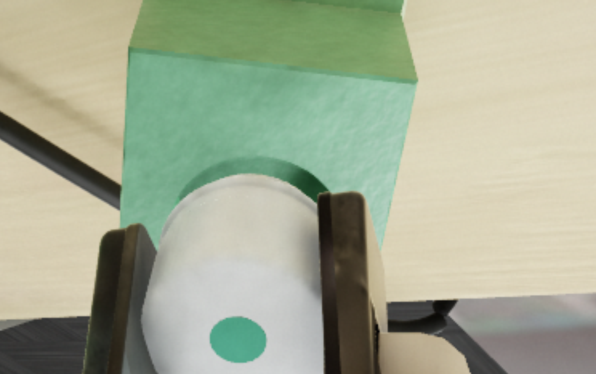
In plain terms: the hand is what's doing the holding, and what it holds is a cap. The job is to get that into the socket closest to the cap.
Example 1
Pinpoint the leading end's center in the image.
(252, 238)
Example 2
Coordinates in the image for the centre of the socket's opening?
(255, 231)
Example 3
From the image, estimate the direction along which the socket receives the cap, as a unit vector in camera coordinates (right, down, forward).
[0.02, -0.54, 0.84]
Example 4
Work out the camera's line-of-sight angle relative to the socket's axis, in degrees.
34°
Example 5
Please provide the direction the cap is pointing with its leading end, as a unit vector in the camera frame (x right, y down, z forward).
[0.07, -0.51, 0.86]
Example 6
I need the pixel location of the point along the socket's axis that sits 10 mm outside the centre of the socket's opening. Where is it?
(254, 261)
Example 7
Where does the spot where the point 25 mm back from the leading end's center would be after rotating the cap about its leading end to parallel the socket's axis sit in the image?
(248, 330)
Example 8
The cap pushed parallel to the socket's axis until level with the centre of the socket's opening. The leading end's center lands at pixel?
(255, 180)
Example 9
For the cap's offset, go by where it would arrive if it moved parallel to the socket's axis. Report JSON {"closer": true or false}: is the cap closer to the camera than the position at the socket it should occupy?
{"closer": true}
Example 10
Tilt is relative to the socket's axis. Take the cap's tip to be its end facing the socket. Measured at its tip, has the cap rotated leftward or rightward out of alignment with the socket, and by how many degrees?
Rightward, 3°
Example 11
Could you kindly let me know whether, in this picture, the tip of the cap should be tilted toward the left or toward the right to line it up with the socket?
The tip should be tilted toward the left.
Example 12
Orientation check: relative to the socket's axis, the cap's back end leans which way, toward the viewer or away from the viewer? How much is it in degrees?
toward, 2°
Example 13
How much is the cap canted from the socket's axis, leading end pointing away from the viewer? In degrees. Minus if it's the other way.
+2
